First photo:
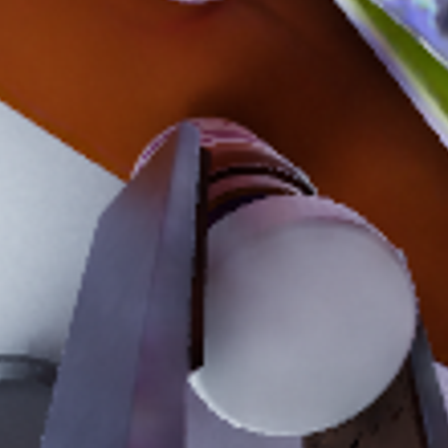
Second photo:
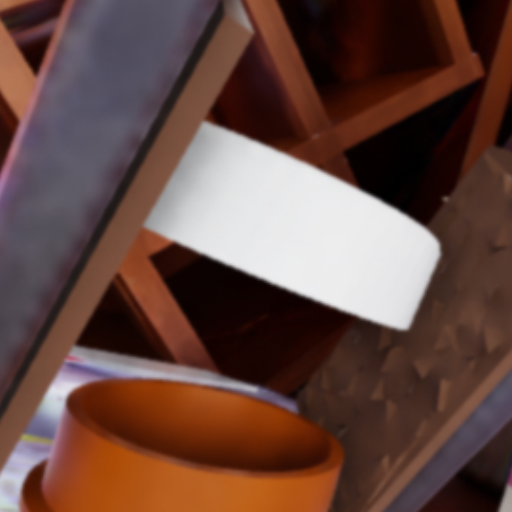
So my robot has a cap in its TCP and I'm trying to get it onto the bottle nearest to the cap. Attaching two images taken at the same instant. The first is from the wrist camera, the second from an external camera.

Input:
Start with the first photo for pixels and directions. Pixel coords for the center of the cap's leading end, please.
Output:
(284, 304)

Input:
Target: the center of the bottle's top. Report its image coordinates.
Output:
(258, 270)

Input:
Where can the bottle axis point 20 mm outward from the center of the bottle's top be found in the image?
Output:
(284, 307)

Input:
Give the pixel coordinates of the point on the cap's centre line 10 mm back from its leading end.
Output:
(305, 332)

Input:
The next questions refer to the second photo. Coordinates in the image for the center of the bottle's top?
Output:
(215, 421)

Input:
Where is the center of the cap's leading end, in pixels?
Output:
(262, 266)

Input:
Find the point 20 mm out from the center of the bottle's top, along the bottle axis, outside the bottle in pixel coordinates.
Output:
(263, 256)

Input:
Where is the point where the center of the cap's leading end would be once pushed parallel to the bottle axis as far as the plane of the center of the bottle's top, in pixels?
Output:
(216, 421)

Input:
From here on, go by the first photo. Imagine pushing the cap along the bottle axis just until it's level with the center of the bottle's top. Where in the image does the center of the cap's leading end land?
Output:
(260, 269)

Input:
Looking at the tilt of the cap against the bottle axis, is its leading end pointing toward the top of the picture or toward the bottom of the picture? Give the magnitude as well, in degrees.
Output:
up, 6 deg

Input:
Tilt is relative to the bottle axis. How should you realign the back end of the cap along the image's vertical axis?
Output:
Tilt it up

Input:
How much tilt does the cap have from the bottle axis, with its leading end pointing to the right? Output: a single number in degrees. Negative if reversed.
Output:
-4

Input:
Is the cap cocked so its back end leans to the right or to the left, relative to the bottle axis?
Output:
right
